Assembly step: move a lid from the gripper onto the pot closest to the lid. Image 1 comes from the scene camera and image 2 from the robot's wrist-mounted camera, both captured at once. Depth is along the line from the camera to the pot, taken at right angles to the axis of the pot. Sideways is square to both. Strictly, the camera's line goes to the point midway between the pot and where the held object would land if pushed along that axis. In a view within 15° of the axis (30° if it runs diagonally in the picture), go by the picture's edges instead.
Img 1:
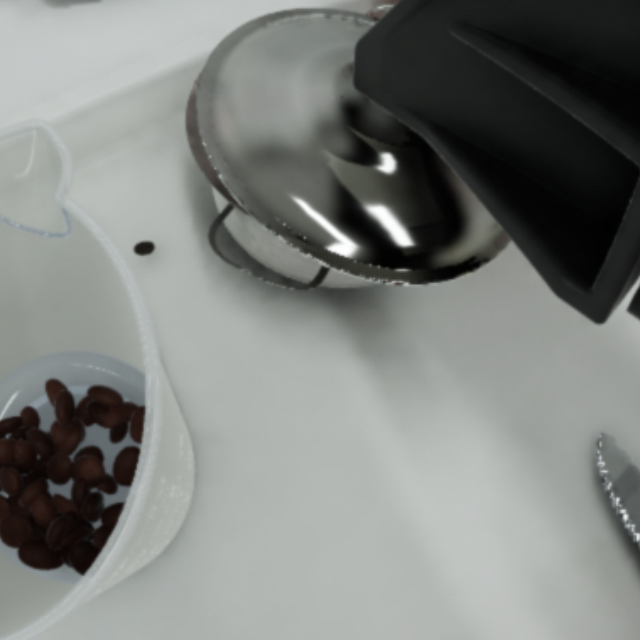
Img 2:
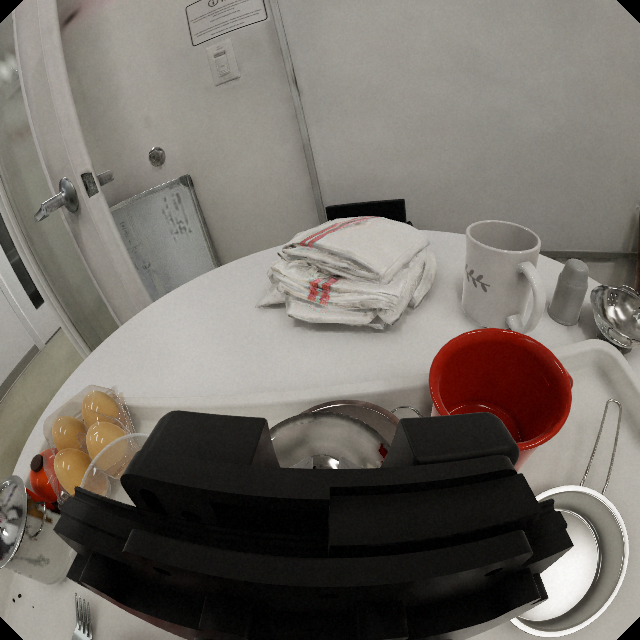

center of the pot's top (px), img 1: [346, 104]
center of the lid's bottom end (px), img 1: [375, 120]
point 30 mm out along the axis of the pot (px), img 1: [354, 23]
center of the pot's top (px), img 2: [339, 461]
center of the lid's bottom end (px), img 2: [321, 483]
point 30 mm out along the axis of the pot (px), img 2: [331, 439]
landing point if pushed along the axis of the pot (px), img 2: [326, 491]
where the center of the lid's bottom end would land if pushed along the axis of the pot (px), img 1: [368, 158]
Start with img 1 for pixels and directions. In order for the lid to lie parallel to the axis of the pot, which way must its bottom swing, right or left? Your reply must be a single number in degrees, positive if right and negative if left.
+13.7
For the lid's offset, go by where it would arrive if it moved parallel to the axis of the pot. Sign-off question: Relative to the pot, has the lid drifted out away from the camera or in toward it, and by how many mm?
In toward the camera, 20 mm
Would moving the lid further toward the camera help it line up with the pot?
No
